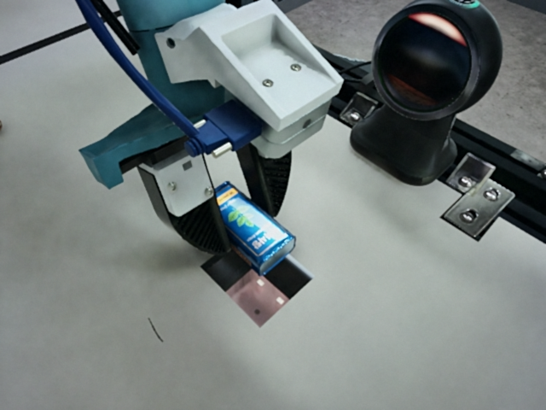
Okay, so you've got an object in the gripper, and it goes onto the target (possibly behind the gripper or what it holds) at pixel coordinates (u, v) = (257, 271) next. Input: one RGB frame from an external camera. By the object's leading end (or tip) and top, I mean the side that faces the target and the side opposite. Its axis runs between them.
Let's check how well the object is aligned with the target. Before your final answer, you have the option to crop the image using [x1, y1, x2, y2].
[140, 110, 400, 370]
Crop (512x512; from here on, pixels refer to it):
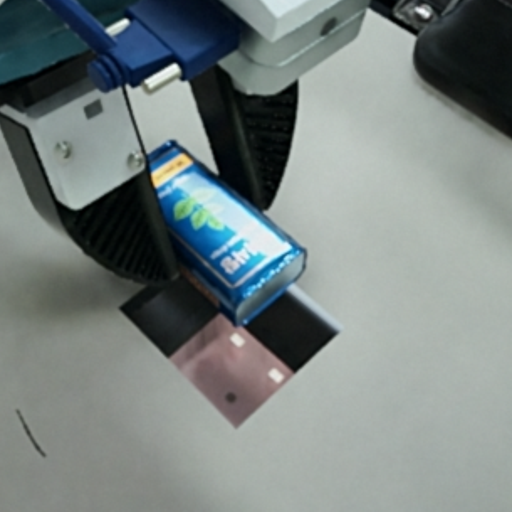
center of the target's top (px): [230, 318]
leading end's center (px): [204, 242]
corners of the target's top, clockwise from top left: [115, 308], [225, 224], [346, 327], [236, 430]
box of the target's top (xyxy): [115, 224, 346, 430]
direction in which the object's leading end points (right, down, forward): [-0.03, 0.62, 0.78]
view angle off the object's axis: 34°
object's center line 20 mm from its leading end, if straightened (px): [203, 213]
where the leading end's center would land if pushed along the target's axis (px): [205, 259]
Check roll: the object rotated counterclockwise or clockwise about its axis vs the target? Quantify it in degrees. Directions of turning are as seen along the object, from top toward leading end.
0°
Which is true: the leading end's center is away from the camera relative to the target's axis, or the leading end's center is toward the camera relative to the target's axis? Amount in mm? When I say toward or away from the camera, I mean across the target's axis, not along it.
away, 28.6 mm
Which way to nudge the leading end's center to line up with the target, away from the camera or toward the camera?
toward
